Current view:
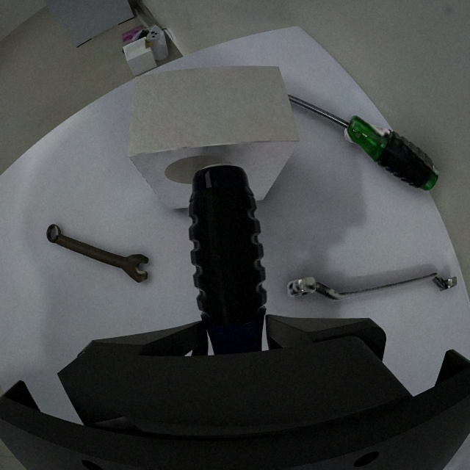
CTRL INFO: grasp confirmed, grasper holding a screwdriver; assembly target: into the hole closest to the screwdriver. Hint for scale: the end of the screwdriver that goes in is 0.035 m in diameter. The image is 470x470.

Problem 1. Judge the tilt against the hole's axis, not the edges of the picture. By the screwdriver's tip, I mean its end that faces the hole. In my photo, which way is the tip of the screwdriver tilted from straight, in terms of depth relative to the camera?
Toward the camera
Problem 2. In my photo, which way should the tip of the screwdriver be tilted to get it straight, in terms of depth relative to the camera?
Away from the camera
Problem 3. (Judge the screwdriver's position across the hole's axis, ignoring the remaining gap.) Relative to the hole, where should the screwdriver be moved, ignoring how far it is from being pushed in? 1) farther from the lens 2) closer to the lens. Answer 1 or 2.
1
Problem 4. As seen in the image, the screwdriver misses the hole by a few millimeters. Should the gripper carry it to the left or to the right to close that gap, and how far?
To the left, 10.6 mm
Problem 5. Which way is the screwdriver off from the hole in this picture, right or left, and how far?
Right, 10.6 mm
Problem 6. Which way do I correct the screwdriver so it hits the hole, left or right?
left
